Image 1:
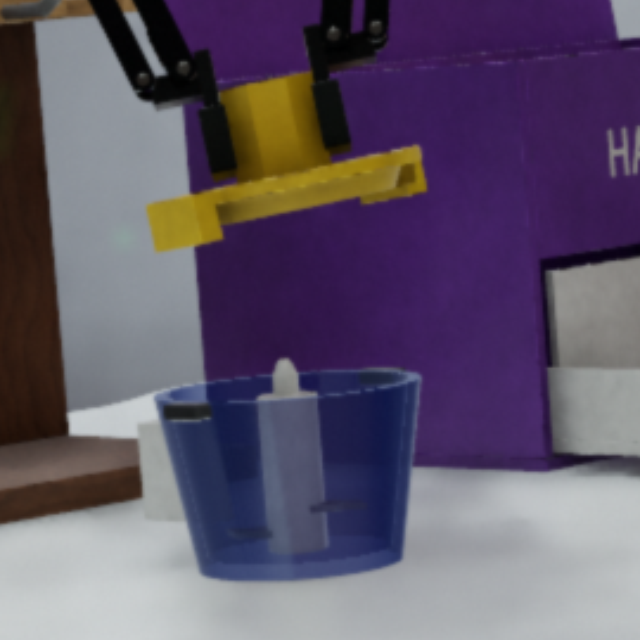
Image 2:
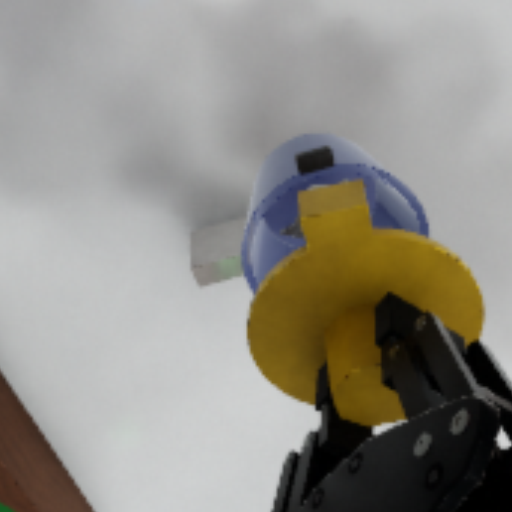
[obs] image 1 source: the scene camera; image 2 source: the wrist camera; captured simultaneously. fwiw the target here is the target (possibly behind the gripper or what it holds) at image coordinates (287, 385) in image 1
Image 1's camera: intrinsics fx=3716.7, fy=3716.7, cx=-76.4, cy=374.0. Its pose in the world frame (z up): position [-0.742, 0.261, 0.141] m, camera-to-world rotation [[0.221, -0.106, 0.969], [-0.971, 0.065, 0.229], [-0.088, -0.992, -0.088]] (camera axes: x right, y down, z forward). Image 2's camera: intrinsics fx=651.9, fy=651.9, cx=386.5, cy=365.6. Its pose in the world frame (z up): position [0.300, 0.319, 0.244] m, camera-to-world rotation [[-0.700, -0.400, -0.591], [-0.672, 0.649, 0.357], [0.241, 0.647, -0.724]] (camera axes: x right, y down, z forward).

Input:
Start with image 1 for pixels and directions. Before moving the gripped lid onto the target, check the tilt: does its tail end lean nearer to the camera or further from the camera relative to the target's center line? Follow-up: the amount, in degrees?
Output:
2 degrees further

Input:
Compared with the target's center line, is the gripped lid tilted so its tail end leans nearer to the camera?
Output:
No

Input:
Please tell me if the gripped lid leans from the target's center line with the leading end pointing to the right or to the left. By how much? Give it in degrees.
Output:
7 degrees right

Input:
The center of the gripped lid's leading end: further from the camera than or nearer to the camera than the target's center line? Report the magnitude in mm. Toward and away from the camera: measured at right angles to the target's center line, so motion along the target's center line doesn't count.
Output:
3.9 mm further

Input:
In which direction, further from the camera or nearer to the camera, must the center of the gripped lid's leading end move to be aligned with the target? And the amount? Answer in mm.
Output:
3.9 mm nearer
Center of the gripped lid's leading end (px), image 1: (294, 221)
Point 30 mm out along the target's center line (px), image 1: (278, 267)
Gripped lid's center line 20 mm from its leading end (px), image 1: (278, 144)
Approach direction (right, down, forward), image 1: [0.09, 0.99, 0.09]
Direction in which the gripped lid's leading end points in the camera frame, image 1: [0.21, 0.98, 0.04]
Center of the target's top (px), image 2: (339, 254)
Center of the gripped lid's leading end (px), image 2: (363, 307)
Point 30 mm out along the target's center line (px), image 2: (356, 303)
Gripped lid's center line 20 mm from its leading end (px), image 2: (371, 353)
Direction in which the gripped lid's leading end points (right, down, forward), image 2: [-0.14, -0.72, 0.68]
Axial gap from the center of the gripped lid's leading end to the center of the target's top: 41.1 mm
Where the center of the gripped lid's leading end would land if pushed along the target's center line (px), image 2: (338, 238)
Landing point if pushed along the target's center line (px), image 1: (307, 382)
